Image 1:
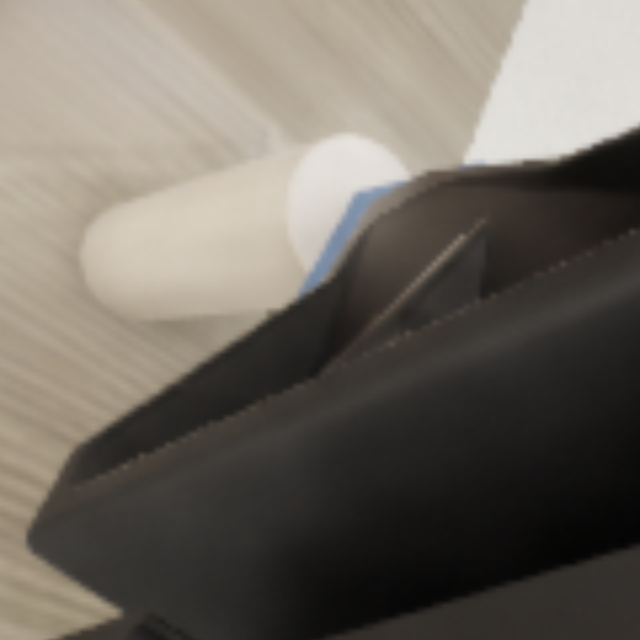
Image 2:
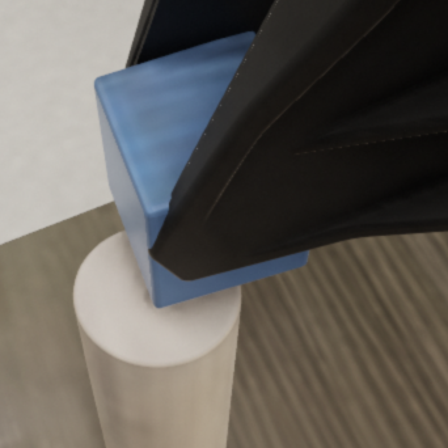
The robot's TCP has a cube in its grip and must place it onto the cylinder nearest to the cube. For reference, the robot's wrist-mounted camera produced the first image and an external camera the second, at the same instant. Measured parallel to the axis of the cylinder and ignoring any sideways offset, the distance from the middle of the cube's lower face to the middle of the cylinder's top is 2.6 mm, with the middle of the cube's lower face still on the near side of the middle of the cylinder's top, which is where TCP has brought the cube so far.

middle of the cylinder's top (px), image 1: (363, 218)
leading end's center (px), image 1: (379, 305)
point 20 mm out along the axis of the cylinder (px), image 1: (443, 202)
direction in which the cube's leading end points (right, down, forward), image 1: [-0.72, 0.03, 0.69]
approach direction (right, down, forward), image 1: [-0.71, 0.03, 0.70]
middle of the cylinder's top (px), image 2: (155, 290)
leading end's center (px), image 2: (202, 222)
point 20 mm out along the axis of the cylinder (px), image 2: (150, 229)
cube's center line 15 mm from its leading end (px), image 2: (202, 172)
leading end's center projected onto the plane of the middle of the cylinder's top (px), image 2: (202, 230)
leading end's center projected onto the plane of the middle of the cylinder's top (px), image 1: (369, 306)

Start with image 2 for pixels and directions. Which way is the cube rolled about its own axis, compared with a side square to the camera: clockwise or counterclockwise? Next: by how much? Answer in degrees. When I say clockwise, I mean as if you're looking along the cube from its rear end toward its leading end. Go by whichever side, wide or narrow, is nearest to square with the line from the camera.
19 deg counterclockwise

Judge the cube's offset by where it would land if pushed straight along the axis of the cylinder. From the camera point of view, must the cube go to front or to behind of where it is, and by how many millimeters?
To front, 13 mm

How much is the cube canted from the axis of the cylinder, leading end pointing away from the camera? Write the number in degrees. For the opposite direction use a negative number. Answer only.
0

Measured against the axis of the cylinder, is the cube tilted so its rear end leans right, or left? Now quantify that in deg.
1 deg left

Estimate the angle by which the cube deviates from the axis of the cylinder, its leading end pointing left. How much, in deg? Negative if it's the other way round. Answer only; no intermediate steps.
-1
